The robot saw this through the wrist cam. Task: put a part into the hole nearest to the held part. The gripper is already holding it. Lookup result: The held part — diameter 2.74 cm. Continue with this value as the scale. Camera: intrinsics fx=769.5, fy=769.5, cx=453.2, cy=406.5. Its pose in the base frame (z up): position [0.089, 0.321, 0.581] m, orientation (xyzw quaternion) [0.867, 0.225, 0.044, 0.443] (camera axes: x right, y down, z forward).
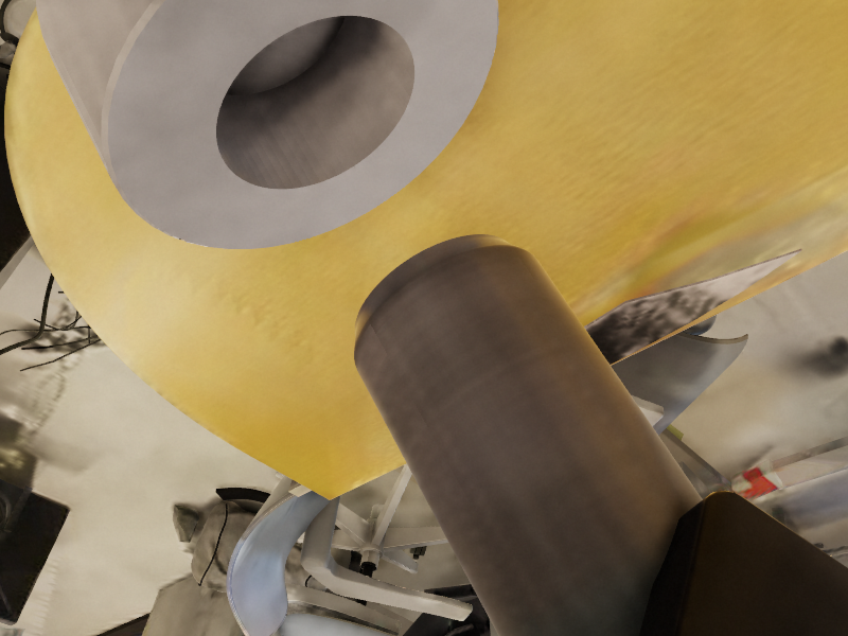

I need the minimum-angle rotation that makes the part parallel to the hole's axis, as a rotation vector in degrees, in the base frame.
[3, 4, -2]
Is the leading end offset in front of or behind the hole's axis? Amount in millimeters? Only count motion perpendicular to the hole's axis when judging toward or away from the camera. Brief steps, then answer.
Leading end at [436, 298], hole at [319, 111]
Gap along the axis ≈ 36.3 mm
Pushed straight in, it lands at [315, 102]
Its miss has a component of 10.1 px toward the viewer
Scale that way ≈ 4.66 px/mm
Offset = 10.1 / 4.66 = 2.2 mm
Final answer: in front, 2.2 mm
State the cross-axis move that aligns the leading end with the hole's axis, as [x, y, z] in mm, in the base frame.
[1.0, -1.7, -0.9]
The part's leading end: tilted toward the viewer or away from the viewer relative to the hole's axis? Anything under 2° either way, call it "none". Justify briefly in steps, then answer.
If it were straight, the part would be seen about 66° from end-on
It's seen about 61° from end-on
Its rear end leans 66 - 61 = 5° toward the viewer, so its leading end points away from the viewer
Final answer: away
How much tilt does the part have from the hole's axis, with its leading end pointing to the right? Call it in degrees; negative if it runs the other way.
0
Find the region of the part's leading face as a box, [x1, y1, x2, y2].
[350, 230, 517, 356]
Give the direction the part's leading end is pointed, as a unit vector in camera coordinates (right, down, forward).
[-0.47, -0.81, 0.37]
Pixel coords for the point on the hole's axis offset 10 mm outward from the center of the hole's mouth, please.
[350, 161]
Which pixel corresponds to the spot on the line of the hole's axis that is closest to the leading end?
[439, 304]
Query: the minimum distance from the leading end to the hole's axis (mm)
2.2 mm
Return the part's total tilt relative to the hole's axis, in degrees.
5°
